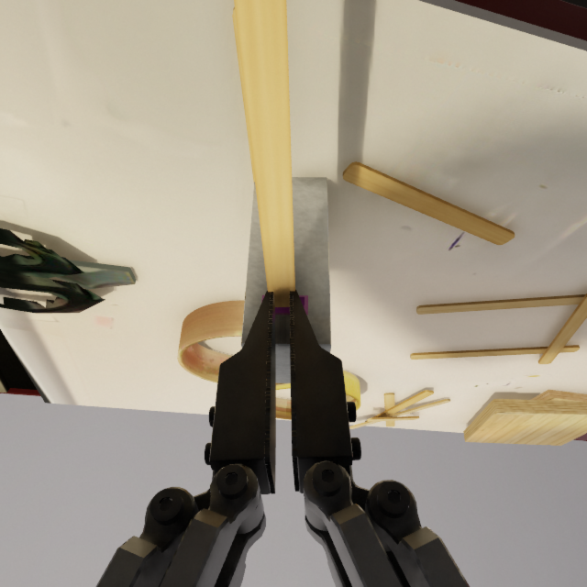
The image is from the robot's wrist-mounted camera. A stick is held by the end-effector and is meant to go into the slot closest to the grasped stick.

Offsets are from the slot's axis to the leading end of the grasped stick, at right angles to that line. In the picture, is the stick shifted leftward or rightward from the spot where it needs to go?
It's shifted leftward.

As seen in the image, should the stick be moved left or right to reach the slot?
Right

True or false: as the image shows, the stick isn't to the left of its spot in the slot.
False

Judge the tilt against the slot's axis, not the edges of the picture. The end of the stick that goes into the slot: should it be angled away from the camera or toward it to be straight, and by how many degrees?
Away from the camera, 4.4°

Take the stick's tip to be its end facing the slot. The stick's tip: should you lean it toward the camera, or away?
away

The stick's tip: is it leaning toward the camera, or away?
toward

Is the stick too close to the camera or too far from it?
Too close
